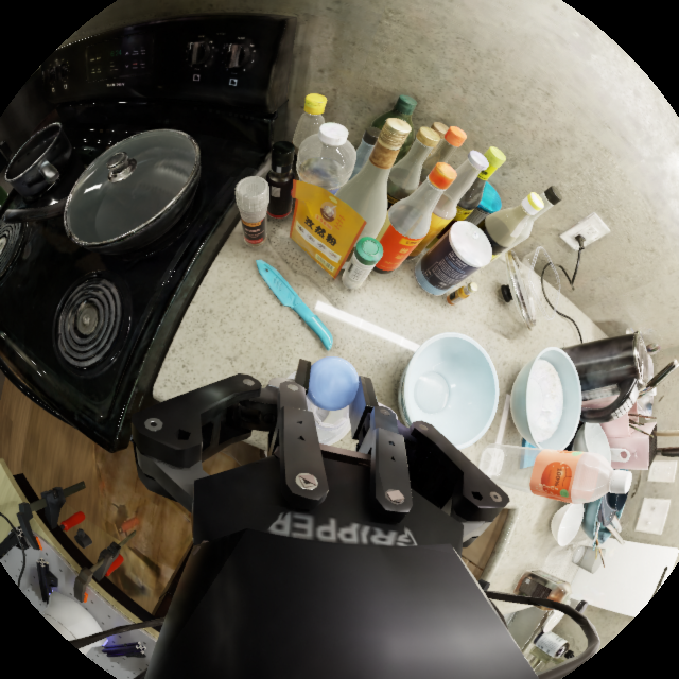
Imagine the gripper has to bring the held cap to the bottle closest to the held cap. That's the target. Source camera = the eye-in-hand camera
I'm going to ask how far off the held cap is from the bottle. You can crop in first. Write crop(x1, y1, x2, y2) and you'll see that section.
crop(260, 330, 400, 470)
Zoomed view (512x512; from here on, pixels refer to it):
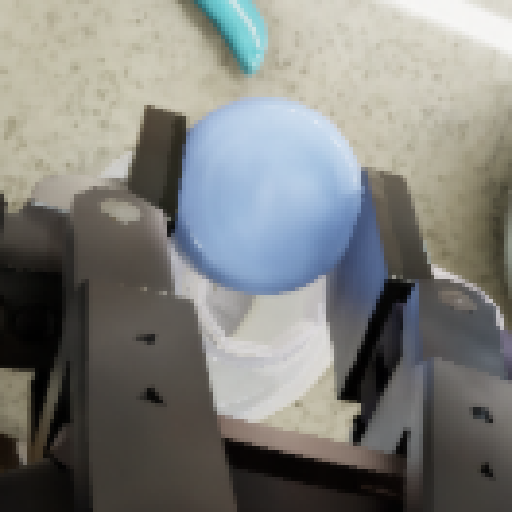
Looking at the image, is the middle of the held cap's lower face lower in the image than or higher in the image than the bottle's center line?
higher
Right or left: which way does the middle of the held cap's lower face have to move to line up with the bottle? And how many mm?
right, 6 mm
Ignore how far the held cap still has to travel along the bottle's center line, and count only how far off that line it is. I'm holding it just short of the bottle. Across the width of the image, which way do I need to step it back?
To the right.
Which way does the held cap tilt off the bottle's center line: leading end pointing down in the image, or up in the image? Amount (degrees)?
up, 1°
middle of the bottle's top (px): (264, 290)
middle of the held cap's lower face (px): (254, 198)
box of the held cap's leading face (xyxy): [159, 104, 347, 292]
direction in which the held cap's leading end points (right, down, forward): [-0.18, 0.19, 0.97]
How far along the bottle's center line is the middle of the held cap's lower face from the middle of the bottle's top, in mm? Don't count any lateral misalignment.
Hard to tell from nearly end-on: roughly 7 to 28 mm. A look from the side would settle it.
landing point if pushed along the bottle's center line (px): (233, 204)
